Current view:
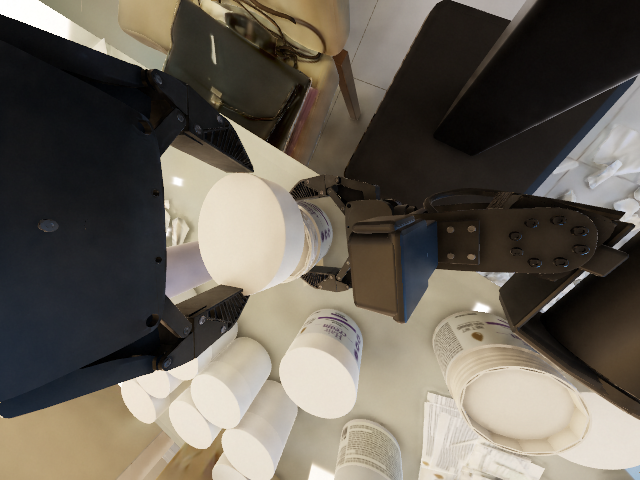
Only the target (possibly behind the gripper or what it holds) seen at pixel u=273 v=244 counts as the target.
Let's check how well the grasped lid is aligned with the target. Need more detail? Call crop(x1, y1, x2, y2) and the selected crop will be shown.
crop(210, 110, 400, 300)
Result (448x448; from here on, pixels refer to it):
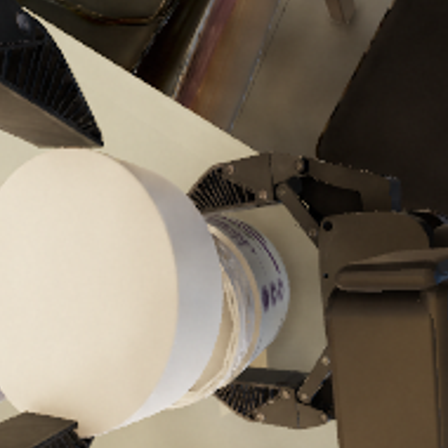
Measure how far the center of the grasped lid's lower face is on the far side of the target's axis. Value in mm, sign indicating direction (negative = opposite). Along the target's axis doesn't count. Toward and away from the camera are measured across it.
-12.2
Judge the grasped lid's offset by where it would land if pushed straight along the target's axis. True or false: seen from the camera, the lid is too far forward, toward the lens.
True
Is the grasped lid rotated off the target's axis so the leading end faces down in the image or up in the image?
down
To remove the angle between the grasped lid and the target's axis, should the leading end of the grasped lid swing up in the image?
yes
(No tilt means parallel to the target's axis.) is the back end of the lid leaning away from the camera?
yes
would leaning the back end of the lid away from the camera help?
no
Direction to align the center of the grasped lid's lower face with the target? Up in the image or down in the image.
down
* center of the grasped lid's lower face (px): (114, 293)
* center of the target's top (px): (148, 317)
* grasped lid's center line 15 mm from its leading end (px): (85, 293)
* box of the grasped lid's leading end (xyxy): [30, 165, 222, 418]
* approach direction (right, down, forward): [0.30, -0.19, 0.94]
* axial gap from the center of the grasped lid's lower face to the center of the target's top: 34.9 mm
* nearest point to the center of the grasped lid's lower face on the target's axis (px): (103, 335)
